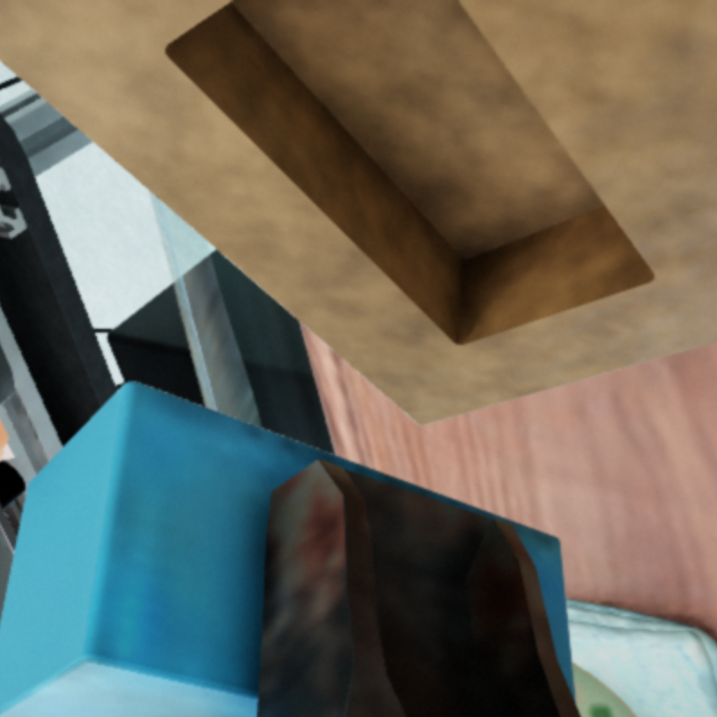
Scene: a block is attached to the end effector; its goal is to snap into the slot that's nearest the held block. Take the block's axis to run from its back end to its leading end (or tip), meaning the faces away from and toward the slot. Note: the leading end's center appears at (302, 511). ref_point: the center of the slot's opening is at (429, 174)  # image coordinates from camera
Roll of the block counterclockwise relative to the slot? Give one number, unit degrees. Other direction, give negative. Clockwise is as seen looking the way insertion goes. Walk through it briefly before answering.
Across its leading end, its midline runs from (72, 434) to (486, 572)
Matched to the slot, that would run from (117, 404) to (436, 589)
So it's rolled about 17° counterclockwise
=> 17
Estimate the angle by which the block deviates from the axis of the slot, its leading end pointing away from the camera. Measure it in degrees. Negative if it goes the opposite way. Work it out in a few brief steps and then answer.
If it were straight, the block would be seen about 63° from end-on
It's seen about 64° from end-on
Its back end leans 64 - 63 = 1° away from the camera, so its leading end points towards the camera
=> -1
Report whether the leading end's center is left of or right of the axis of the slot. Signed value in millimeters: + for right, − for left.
-10.1
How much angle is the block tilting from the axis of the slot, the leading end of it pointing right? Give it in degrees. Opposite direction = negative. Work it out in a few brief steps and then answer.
Leading end at (302, 511)
10 mm back along its center line: (299, 586)
If it were straight, that would be at (290, 585)
The difference has a component of 8.4 px right
At about 8.31 px/mm, that's 8.4 / 8.31 = 1.0 mm
Its back end leans asin(1.0 / 10) = 6° that way, so its leading end points left
=> -6
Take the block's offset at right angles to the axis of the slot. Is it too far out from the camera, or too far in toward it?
Too far out from the camera, 23.4 mm.
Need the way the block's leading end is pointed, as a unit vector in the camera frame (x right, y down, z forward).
[0.04, -0.86, 0.51]
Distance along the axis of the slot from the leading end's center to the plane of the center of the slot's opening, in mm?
36.8 mm
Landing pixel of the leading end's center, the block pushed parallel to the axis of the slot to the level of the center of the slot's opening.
(338, 285)
